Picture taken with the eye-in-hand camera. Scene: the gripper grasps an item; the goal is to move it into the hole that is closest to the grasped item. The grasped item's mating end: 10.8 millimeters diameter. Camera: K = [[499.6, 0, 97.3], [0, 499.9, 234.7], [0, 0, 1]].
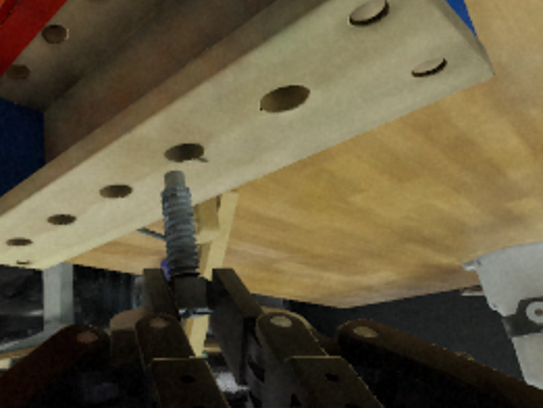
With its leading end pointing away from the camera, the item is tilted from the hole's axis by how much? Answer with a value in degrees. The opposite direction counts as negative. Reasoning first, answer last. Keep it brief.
If it were straight, the item would be seen about 65° from end-on
It's seen about 65° from end-on
Its rear end leans 65 - 65 = 0°
=> 0
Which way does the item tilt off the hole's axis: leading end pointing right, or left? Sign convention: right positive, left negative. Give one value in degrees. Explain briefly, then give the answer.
Leading end at [173, 174]
50 mm back along its center line: [187, 310]
If it were straight, that would be at [189, 310]
The difference has a component of 1.8 px left
At about 3.04 px/mm, that's 1.8 / 3.04 = 0.6 mm
Its rear end leans asin(0.6 / 50) = 1° that way, so its leading end points right
=> 1
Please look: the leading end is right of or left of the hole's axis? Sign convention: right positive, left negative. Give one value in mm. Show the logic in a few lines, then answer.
Leading end at [173, 174], hole at [184, 153]
Gap along the axis ≈ 6.6 mm
Pushed straight in, it lands at [172, 157]
Its miss has a component of 12.8 px left
Scale that way ≈ 2.77 px/mm
Offset = 12.8 / 2.77 = 4.6 mm
=> -4.6
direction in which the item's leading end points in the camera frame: [-0.04, -0.94, 0.33]
